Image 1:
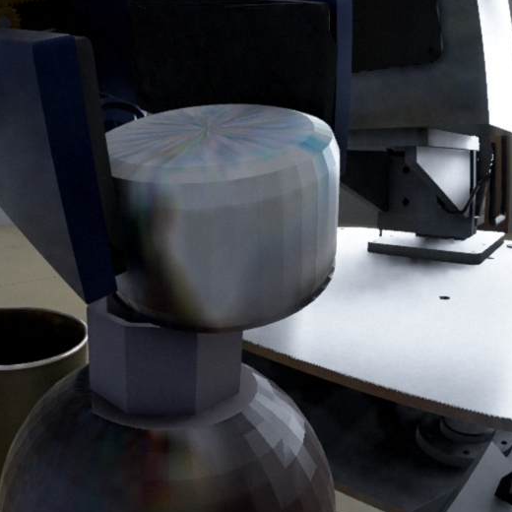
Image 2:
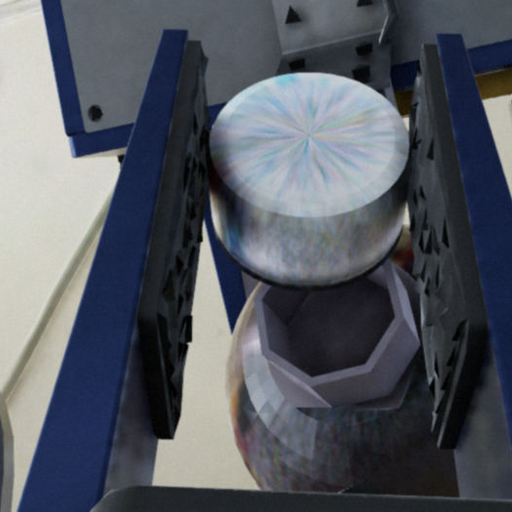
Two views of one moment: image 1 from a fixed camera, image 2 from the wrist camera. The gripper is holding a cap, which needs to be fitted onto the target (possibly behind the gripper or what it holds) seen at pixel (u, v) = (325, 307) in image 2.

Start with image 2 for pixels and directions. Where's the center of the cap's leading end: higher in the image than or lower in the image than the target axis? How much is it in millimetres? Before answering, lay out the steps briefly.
Leading end at (307, 211), target at (325, 307)
Gap along the axis ≈ 9.8 mm
Pushed straight on, it lands at (322, 234)
Its miss has a component of 73.0 px toward the top of the picture
Scale that way ≈ 5.41 px/mm
Offset = 73.0 / 5.41 = 13.5 mm
=> 13.5 mm higher
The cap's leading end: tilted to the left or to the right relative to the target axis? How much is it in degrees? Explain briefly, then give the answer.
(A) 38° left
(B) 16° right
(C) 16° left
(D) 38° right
Leading end at (307, 211)
10 mm back along its center line: (307, 171)
If it were straight, that would be at (290, 184)
The difference has a component of 16.9 px to the right
At about 6.14 px/mm, that's 16.9 / 6.14 = 2.8 mm
Its back end leans asin(2.8 / 10) = 16° that way, so its leading end points to the left
=> C
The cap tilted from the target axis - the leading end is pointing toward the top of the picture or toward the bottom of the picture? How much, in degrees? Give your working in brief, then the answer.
Leading end at (307, 211)
10 mm back along its center line: (307, 171)
If it were straight, that would be at (290, 184)
The difference has a component of 11.9 px toward the top of the picture
At about 5.54 px/mm, that's 11.9 / 5.54 = 2.1 mm
Its back end leans asin(2.1 / 10) = 12° that way, so its leading end points toward the bottom of the picture
=> 12° down
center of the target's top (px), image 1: (166, 300)
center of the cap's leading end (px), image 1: (219, 256)
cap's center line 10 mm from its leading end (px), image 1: (214, 191)
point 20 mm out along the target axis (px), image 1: (165, 180)
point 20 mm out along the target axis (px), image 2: (291, 263)
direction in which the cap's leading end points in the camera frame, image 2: [0.04, 0.69, 0.73]
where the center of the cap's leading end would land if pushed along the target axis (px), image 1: (218, 322)
